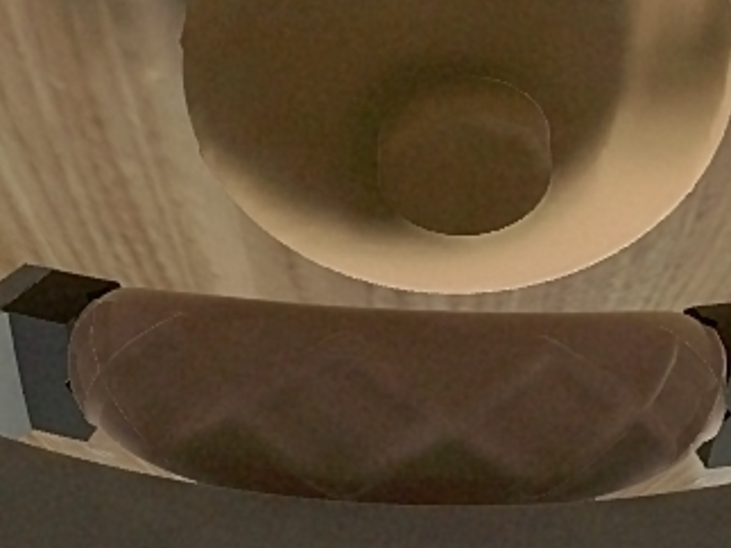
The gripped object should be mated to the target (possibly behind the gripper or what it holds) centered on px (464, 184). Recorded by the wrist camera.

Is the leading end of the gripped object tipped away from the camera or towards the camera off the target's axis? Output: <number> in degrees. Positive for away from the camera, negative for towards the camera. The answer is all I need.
-32
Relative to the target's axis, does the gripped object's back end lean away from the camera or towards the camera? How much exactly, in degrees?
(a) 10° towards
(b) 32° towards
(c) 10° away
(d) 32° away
d
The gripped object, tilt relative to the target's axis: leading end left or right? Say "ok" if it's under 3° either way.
ok
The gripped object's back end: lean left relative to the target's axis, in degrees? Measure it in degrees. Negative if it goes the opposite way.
1
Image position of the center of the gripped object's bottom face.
(400, 316)
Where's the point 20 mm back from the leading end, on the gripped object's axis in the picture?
(395, 472)
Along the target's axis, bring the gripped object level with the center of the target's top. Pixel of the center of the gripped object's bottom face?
(407, 184)
